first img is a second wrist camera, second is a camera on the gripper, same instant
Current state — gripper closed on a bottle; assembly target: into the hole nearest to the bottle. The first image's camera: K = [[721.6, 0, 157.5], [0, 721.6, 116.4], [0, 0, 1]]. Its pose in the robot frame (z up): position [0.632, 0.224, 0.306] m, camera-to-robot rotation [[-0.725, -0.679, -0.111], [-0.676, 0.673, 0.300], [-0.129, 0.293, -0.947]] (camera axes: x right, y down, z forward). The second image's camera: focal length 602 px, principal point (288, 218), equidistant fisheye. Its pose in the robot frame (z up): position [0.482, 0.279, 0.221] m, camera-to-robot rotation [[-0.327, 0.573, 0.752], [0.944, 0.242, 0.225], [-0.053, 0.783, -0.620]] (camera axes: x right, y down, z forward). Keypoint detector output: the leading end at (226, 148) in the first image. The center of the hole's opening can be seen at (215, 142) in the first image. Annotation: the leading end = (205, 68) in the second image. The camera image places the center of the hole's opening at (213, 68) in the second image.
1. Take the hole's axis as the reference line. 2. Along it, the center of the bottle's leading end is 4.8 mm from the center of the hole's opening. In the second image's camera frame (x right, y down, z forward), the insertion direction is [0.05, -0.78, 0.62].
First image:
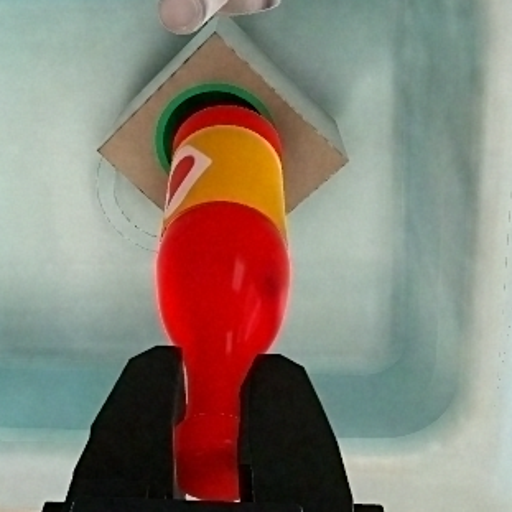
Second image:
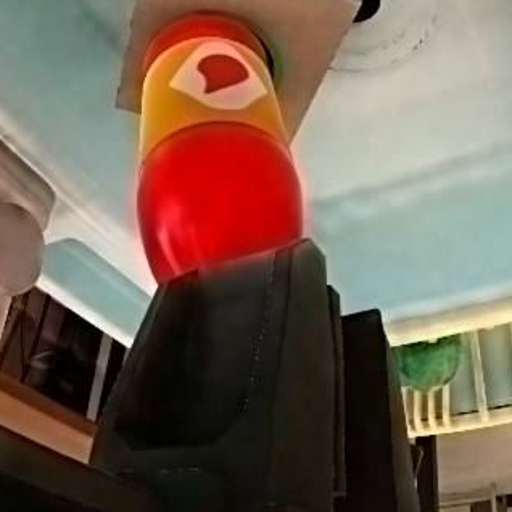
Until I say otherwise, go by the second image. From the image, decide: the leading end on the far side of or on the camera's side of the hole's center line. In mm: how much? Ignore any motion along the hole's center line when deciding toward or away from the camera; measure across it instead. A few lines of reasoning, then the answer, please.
The second image: leading end at (205, 68), hole at (213, 68)
The first image: leading end at (226, 148), hole at (215, 142)
Let g be the gap along the axis, d the offset away from the second image's camera, and s the offset to the right in the second image
s ≈ -2.1 mm
In the second image it looks 0.7 mm out along the axis: 0.62 g + 0.78 d + 0.01 s = 0.7
In the first image it looks 1.4 mm out along the axis: 0.33 g - 0.51 d + 0.8 s = 1.4
Solving: g = 4.8 mm, d = -2.9 mm
=> 2.9 mm to the camera's side
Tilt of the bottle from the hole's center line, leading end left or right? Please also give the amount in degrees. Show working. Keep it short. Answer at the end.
Leading end at (205, 68)
50 mm back along its center line: (218, 190)
If it were straight, that would be at (170, 213)
The difference has a component of 40.9 px right
At about 4.78 px/mm, that's 40.9 / 4.78 = 8.6 mm
Its tail end leans asin(8.6 / 50) = 10° that way, so its leading end points left
=> 10° left
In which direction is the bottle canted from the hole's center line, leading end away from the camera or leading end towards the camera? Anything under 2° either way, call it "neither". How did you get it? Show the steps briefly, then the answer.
Leading end at (205, 68)
50 mm back along its center line: (218, 190)
If it were straight, that would be at (170, 213)
The difference has a component of 26.5 px towards the camera
At about 3.01 px/mm, that's 26.5 / 3.01 = 8.8 mm
Its tail end leans asin(8.8 / 50) = 10° that way, so its leading end points away from the camera
=> away
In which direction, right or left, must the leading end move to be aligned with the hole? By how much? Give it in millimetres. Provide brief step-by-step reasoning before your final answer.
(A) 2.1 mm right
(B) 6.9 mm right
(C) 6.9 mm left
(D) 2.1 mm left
Leading end at (205, 68), hole at (213, 68)
Gap along the axis ≈ 4.8 mm
Pushed straight in, it lands at (207, 58)
Its miss has a component of 7.7 px left
Scale that way ≈ 3.6 px/mm
Offset = 7.7 / 3.6 = 2.1 mm
=> A
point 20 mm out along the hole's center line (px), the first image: (212, 164)
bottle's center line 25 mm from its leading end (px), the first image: (225, 198)
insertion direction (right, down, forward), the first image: [0.13, -0.29, 0.95]
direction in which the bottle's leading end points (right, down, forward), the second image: [-0.16, -0.69, 0.70]
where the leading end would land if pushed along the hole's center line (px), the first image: (227, 143)
